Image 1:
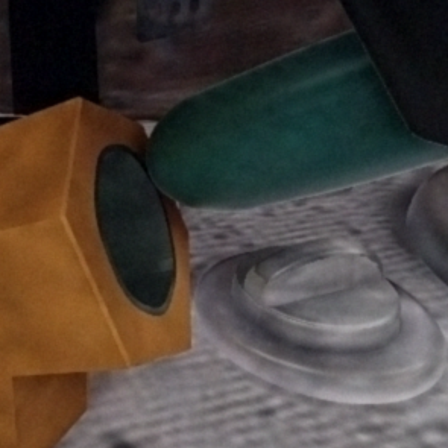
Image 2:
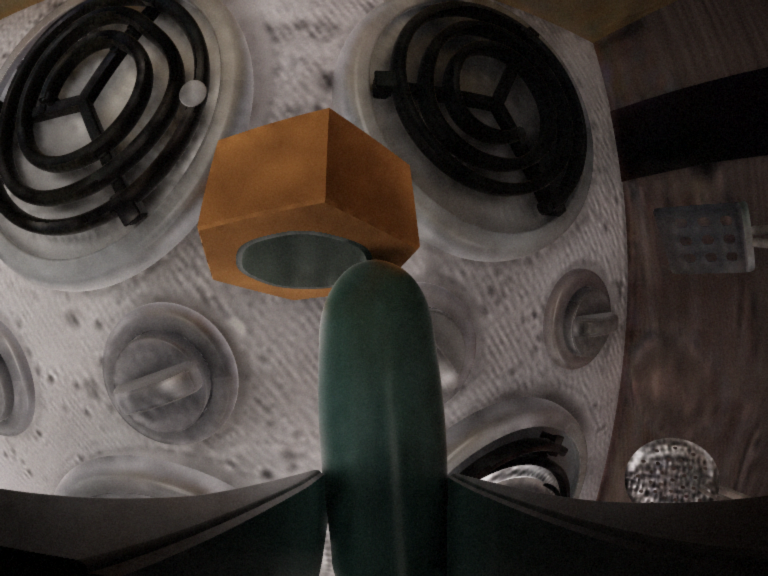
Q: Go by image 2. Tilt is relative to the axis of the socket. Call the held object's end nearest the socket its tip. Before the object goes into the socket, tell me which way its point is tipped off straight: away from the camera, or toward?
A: Away

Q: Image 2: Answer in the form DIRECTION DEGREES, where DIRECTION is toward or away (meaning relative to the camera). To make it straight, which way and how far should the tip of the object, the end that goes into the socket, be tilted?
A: toward 4

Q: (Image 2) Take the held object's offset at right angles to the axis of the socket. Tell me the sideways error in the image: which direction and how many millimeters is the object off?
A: Right, 15.2 mm

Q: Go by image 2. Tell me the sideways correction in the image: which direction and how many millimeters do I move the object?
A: Left, 15.2 mm

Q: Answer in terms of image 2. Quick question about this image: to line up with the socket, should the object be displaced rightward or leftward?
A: It should be displaced leftward.
